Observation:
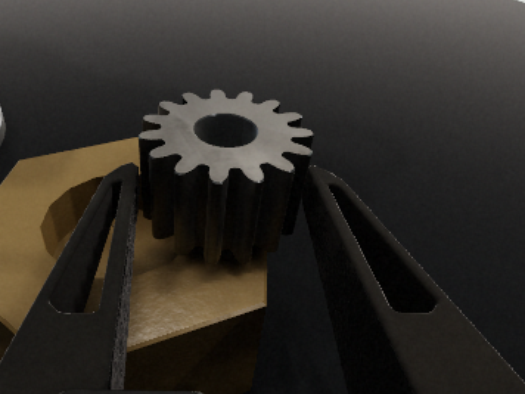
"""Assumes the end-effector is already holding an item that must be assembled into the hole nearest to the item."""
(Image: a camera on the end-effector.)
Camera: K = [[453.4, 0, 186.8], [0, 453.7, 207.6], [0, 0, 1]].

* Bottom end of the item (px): (219, 208)
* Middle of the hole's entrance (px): (120, 218)
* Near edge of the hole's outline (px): (115, 278)
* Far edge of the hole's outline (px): (125, 173)
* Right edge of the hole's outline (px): (198, 216)
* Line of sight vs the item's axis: 49°
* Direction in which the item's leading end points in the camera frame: [-0.02, 0.75, 0.66]
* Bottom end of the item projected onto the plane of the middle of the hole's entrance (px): (218, 221)

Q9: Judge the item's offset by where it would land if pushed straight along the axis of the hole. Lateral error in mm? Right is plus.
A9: 27.7 mm

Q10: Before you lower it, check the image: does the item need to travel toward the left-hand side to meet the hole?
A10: Yes

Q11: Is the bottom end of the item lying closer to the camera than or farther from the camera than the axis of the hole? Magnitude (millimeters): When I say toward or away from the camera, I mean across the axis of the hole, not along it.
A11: Closer, 2.4 mm

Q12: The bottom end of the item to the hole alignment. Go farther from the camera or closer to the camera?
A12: Farther
